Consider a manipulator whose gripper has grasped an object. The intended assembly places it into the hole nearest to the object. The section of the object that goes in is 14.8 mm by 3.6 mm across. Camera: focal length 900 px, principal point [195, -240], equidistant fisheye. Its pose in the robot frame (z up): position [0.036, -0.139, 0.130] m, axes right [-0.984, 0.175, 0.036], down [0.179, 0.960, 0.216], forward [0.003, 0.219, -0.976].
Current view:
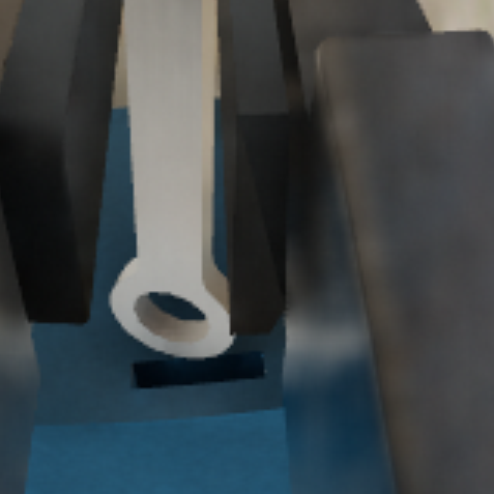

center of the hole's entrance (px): [197, 370]
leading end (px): [177, 344]
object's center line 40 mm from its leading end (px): [169, 87]
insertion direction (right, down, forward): [0.11, 0.97, 0.22]
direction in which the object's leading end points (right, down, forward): [0.01, 0.96, 0.27]
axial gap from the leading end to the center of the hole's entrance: 1 mm
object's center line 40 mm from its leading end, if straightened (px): [128, 77]
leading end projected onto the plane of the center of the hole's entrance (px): [179, 351]

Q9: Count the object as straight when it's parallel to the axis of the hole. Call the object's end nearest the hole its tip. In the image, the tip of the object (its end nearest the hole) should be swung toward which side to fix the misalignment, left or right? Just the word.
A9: right

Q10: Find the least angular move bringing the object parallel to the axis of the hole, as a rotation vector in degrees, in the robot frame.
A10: [3, 0, 6]

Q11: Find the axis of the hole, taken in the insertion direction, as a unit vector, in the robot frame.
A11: [0.07, 1.00, 0.00]

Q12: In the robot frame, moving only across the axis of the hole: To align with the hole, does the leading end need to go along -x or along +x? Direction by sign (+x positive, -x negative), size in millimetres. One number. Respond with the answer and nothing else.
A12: -2

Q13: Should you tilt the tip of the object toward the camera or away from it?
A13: toward

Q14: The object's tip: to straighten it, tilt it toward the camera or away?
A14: Toward, by 4°.

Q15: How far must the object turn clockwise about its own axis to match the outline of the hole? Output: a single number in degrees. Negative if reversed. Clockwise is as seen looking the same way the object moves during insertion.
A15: -21

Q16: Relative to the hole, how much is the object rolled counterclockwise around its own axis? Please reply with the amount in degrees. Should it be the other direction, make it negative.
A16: -21

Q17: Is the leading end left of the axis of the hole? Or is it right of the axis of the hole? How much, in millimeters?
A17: left, 2 mm

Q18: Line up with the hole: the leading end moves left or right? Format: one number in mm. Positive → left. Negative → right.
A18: -2

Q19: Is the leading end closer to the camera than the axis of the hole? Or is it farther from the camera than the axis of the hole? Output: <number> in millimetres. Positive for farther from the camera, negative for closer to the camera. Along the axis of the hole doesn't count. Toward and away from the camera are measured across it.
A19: 4

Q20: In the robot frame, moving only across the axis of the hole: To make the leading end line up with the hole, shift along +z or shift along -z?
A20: +z
